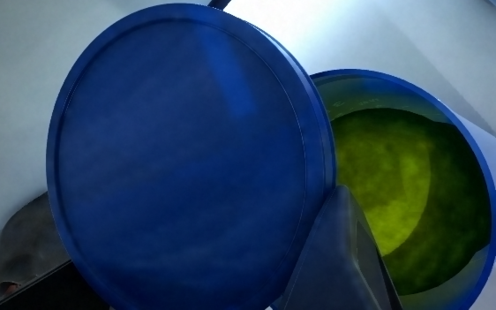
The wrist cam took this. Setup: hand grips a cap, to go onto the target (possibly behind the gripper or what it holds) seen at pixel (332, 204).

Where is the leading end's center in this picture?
(181, 165)

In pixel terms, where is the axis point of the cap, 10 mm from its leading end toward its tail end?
(159, 167)

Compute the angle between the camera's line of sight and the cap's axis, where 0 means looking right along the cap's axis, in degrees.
32°

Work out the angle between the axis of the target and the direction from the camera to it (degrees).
24°

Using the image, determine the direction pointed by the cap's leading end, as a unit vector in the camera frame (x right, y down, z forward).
[0.46, 0.00, 0.89]

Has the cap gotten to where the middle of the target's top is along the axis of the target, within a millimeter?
no

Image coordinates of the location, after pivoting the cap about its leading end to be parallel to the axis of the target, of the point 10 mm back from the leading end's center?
(152, 164)

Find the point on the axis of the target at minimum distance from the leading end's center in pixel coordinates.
(273, 214)

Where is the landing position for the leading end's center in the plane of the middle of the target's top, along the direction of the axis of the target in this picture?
(249, 165)

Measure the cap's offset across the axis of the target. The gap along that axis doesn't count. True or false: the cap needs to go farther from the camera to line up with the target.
False

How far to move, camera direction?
26.5 mm toward the camera.

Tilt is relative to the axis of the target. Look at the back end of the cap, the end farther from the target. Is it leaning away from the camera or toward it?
Toward it

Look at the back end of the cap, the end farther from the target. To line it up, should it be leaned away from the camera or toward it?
Away

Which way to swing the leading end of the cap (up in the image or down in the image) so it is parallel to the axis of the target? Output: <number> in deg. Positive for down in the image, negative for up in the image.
5

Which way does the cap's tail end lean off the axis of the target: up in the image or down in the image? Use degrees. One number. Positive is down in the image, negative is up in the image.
5

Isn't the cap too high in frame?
Yes

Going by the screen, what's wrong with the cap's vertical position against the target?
It's high
